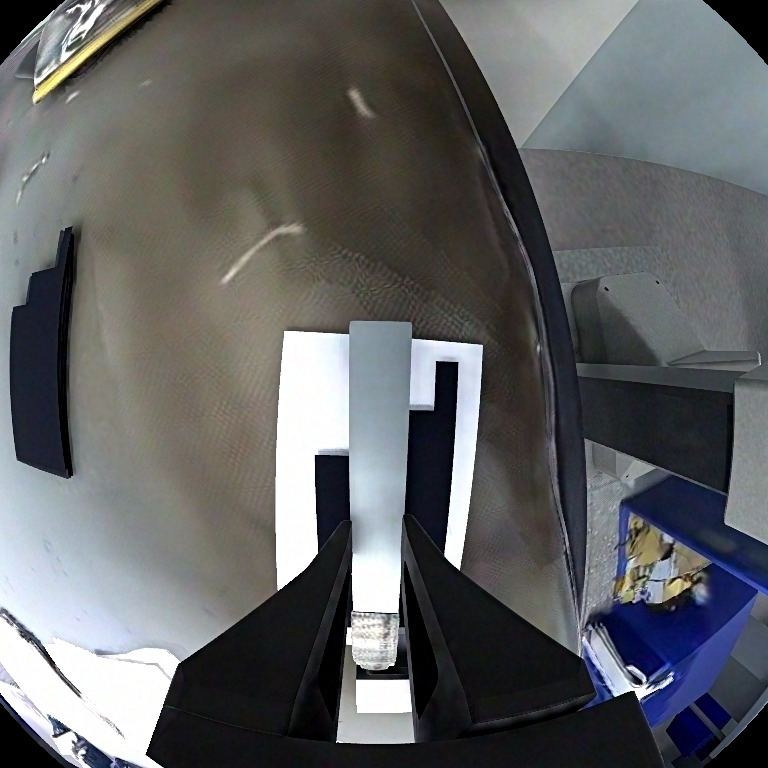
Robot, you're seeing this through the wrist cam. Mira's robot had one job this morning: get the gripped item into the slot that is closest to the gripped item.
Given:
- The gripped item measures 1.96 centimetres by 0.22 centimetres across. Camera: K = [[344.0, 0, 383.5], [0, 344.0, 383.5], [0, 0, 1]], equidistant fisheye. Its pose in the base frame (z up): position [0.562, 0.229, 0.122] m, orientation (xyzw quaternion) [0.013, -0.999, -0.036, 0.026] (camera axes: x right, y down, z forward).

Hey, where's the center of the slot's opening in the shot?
(392, 671)
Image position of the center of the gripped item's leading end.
(374, 668)
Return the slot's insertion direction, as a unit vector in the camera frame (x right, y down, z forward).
[-0.03, 1.00, 0.07]
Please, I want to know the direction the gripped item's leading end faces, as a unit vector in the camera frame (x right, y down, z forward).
[-0.02, 0.98, 0.18]
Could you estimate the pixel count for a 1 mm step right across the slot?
2.2
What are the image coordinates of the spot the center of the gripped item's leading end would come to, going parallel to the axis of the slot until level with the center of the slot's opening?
(374, 671)
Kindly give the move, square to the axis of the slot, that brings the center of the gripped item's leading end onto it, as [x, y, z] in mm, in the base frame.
[-8.3, 0.0, -0.1]
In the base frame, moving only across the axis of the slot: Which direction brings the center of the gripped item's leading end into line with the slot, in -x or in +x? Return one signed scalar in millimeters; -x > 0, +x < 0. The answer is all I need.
8.3
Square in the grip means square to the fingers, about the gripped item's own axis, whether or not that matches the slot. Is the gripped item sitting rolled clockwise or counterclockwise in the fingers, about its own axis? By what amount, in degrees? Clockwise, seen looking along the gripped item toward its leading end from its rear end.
clockwise, 2°
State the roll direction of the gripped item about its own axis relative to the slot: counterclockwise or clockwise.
clockwise
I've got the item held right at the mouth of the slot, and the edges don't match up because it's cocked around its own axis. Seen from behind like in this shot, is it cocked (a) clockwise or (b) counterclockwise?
a
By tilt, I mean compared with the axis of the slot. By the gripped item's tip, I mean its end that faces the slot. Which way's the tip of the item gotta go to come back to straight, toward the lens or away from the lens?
Toward
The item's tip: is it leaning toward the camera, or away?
away
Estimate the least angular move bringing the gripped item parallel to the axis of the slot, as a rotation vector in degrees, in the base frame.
[6, 0, -1]
